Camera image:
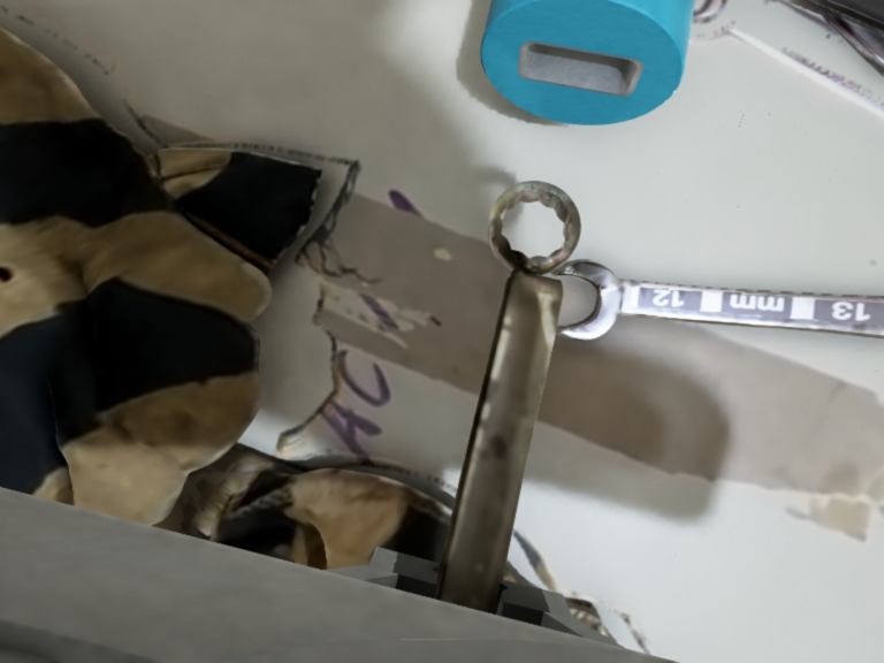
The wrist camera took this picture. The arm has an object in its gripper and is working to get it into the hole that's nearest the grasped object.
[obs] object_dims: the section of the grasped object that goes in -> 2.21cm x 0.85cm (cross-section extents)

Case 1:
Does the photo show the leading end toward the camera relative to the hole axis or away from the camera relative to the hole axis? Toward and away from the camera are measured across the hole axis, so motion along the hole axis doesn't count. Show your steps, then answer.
Leading end at (542, 185), hole at (578, 69)
Gap along the axis ≈ 31.8 mm
Pushed straight in, it lands at (564, 72)
Its miss has a component of 4.7 px away from the camera
Scale that way ≈ 2.51 px/mm
Offset = 4.7 / 2.51 = 1.9 mm
=> Away
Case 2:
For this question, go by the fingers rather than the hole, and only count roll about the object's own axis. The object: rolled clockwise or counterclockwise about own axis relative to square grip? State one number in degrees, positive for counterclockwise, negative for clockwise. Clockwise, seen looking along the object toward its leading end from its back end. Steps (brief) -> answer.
Across its leading end, its midline runs from (520, 180) to (564, 189)
Square in the fingers, that would run from (520, 180) to (564, 190)
So it's rolled about 1° counterclockwise
=> 1
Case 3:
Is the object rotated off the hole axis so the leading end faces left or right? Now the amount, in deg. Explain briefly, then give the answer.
Leading end at (542, 185)
50 mm back along its center line: (499, 385)
If it were straight, that would be at (502, 383)
The difference has a component of 2.1 px left
At about 4.36 px/mm, that's 2.1 / 4.36 = 0.5 mm
Its back end leans asin(0.5 / 50) = 1° that way, so its leading end points right
=> Right, 1 degree
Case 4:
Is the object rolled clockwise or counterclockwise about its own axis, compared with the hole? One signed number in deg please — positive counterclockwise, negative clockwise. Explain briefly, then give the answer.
Across its leading end, its midline runs from (520, 180) to (564, 189)
Matched to the hole, that would run from (520, 181) to (564, 189)
So it's rolled about 2° clockwise
=> -2
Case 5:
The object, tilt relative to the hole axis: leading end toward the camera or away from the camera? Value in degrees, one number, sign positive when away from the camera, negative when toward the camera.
-4
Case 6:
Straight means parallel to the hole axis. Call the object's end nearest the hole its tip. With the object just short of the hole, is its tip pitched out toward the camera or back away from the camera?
Out toward the camera
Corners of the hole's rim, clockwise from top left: (527, 42), (640, 62), (625, 95), (521, 76)
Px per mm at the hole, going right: 4.0
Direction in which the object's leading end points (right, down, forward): [0.22, -0.97, 0.14]
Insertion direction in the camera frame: [0.22, -0.95, 0.22]
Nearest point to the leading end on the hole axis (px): (555, 184)
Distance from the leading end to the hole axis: 3.7 mm
